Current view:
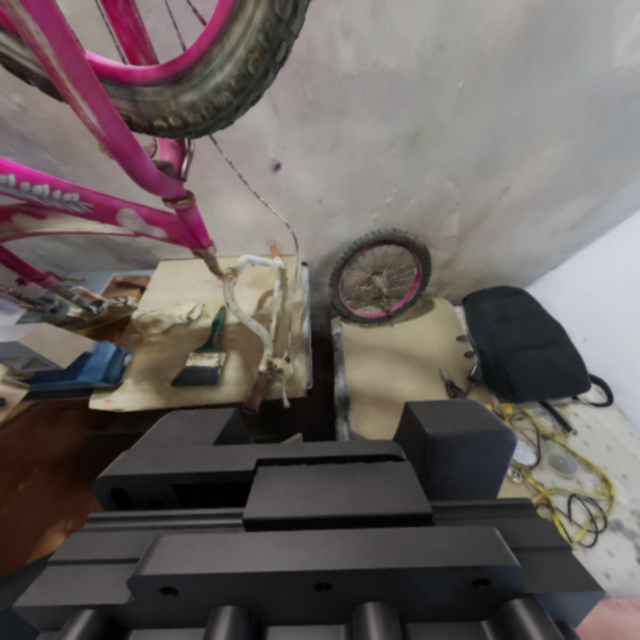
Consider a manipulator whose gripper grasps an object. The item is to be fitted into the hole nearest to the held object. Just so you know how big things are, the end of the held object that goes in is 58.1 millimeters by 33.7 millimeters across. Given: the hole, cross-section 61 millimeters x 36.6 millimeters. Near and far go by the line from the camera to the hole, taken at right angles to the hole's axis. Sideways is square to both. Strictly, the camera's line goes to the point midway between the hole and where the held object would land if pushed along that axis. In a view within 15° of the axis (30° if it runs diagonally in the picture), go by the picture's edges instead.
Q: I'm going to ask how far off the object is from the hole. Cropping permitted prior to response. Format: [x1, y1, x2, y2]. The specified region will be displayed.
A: [0, 290, 120, 410]
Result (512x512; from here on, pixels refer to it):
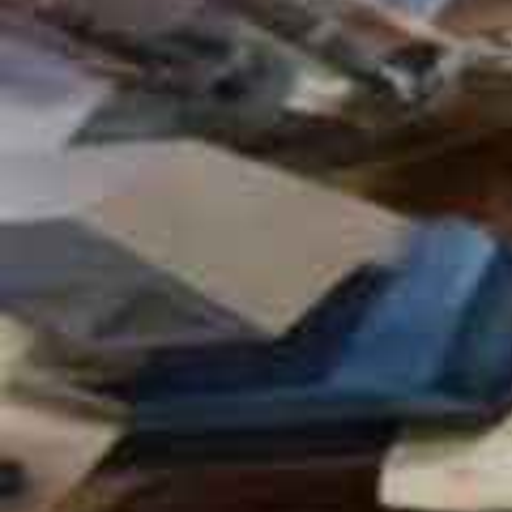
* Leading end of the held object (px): (40, 382)
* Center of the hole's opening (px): (110, 310)
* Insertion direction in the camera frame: [-0.07, -0.67, 0.74]
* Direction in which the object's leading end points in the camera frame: [-0.11, -0.75, 0.66]
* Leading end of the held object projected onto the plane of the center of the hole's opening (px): (139, 306)
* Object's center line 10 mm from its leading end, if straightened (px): (10, 406)
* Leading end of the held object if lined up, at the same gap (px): (8, 387)
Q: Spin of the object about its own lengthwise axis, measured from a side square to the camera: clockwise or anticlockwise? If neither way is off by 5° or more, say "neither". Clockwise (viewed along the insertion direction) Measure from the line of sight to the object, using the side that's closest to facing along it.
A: Clockwise
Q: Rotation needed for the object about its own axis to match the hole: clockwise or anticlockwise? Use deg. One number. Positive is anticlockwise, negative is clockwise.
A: -6.1
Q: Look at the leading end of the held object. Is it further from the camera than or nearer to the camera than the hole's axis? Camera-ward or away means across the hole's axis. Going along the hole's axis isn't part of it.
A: Nearer
